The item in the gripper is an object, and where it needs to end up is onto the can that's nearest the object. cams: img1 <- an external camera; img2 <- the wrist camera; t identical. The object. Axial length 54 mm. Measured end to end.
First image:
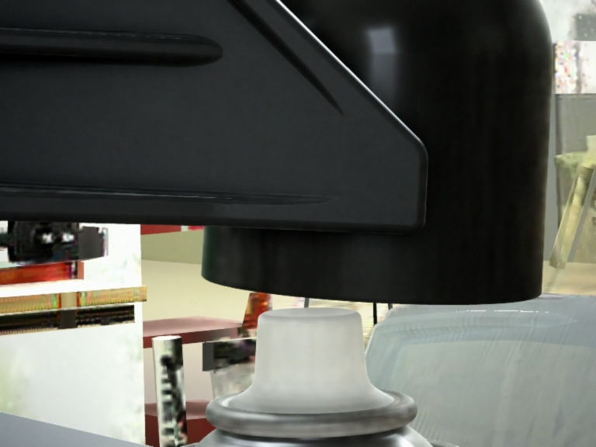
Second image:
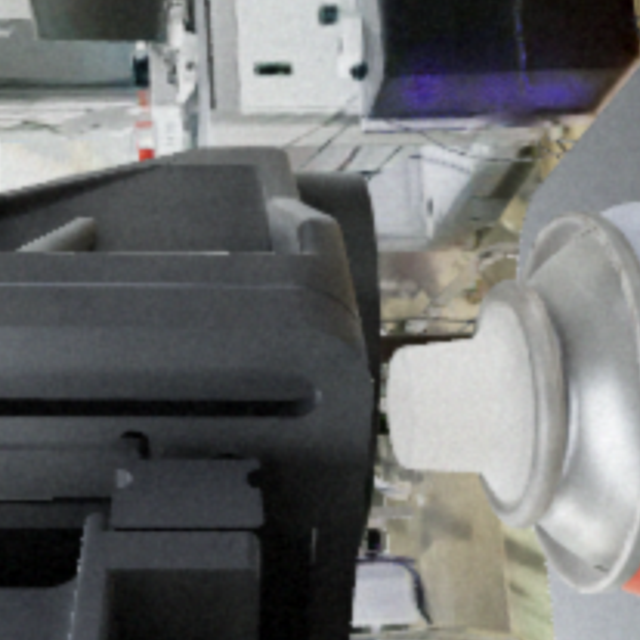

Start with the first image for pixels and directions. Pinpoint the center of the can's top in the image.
(308, 311)
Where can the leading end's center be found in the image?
(370, 284)
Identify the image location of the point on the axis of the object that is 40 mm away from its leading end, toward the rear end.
(384, 22)
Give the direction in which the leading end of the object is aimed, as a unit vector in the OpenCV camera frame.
[-0.05, 1.00, 0.07]
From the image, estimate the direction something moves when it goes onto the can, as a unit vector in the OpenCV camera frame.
[0.02, 1.00, 0.05]
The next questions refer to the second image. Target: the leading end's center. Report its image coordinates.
(354, 363)
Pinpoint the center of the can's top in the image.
(398, 409)
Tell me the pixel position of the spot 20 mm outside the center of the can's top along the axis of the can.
(248, 415)
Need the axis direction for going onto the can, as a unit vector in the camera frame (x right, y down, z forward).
[1.00, -0.04, 0.08]
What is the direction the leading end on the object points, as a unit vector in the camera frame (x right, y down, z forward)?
[1.00, 0.01, 0.02]
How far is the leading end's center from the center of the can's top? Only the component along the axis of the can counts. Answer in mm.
4.3 mm
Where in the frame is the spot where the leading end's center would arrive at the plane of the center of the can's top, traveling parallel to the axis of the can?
(384, 362)
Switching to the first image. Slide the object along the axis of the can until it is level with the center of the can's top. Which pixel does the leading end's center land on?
(371, 312)
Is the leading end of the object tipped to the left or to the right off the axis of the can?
Left
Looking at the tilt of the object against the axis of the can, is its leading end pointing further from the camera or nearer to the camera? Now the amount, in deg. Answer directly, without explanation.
Further, 1°
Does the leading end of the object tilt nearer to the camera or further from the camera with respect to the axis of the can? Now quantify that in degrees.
Further, 1°
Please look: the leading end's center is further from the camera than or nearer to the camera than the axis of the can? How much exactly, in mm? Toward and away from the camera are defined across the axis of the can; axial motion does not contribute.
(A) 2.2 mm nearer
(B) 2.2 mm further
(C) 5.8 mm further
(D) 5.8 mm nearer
A
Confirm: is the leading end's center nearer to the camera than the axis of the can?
Yes
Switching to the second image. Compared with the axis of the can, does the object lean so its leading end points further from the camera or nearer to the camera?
Nearer
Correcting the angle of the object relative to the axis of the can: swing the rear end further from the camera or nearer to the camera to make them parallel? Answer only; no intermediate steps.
Nearer
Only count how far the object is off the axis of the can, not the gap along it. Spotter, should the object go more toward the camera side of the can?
Yes
